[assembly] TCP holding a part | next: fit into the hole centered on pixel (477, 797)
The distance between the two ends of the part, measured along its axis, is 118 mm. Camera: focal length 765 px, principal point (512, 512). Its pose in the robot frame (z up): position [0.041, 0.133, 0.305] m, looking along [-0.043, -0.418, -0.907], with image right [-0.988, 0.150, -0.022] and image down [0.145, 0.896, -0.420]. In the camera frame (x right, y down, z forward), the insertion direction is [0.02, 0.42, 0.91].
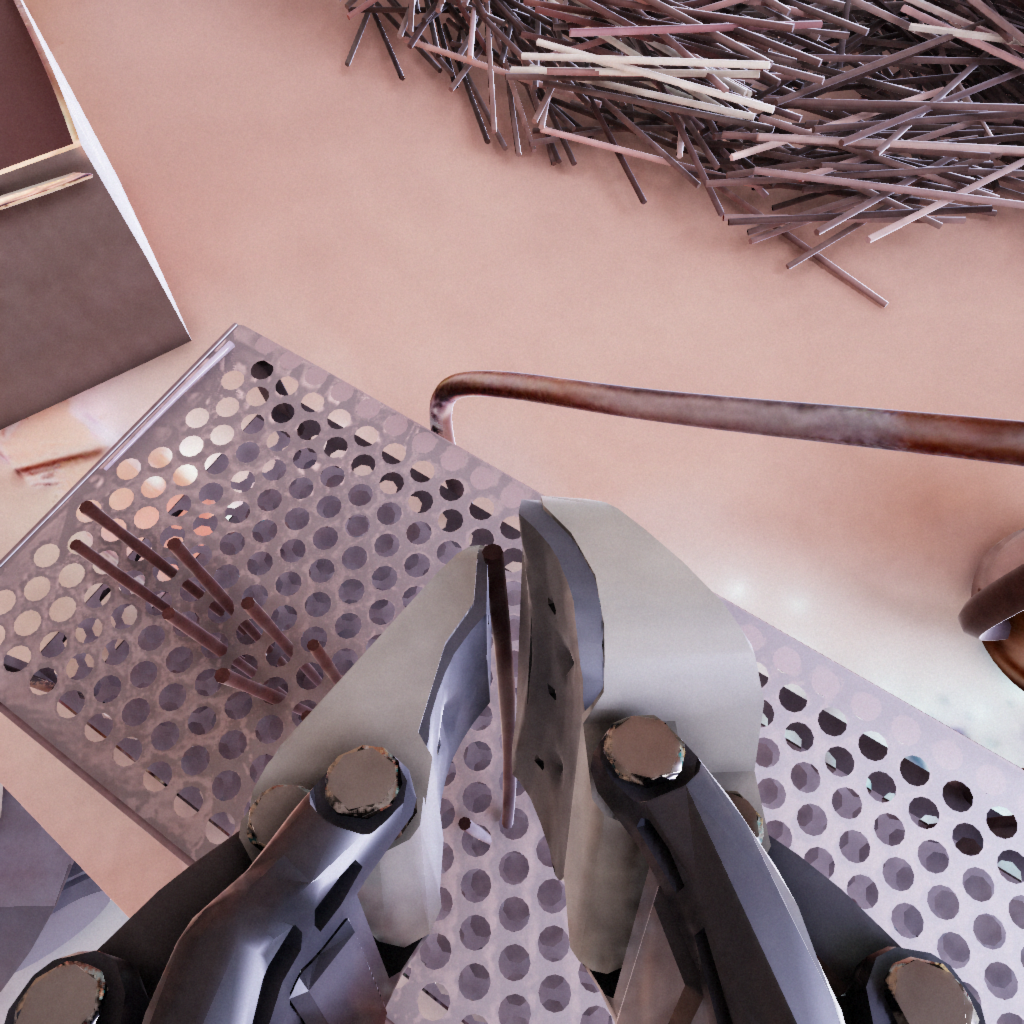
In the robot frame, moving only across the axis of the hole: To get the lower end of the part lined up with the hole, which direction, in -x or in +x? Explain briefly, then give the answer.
Move right ≈ -8.5 mm, along [-0.99, 0.15, 0.00]
Move down in the image ≈ -6.8 mm, along [0.15, 0.99, 0.00]
x: -8.5 × -0.99 + -6.8 × 0.15 = 7.4 mm
=> +x
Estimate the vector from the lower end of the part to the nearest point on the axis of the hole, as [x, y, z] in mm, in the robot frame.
[7.3, -8.0, 0.0]
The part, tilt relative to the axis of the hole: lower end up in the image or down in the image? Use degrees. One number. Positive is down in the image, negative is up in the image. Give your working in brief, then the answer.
Lower end at (507, 823)
50 mm back along its center line: (503, 744)
If it were straight, that would be at (501, 811)
The difference has a component of 67.8 px up in the image
At about 5.02 px/mm, that's 67.8 / 5.02 = 13.5 mm
Its top leans asin(13.5 / 50) = 16° that way, so its lower end points down in the image
=> +16
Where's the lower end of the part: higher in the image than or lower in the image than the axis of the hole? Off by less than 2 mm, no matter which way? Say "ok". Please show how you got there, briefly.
Lower end at (507, 823), hole at (477, 797)
Gap along the axis ≈ 3.8 mm
Pushed straight in, it lands at (508, 824)
Its miss has a component of 27.1 px down in the image
Scale that way ≈ 3.95 px/mm
Offset = 27.1 / 3.95 = 6.9 mm
=> lower
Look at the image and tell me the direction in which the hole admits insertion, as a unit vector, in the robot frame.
[0.00, 0.00, -1.00]
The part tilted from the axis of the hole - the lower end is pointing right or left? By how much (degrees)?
0°
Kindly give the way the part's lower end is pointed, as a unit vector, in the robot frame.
[0.05, 0.27, -0.96]
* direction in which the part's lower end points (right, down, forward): [0.01, 0.65, 0.76]
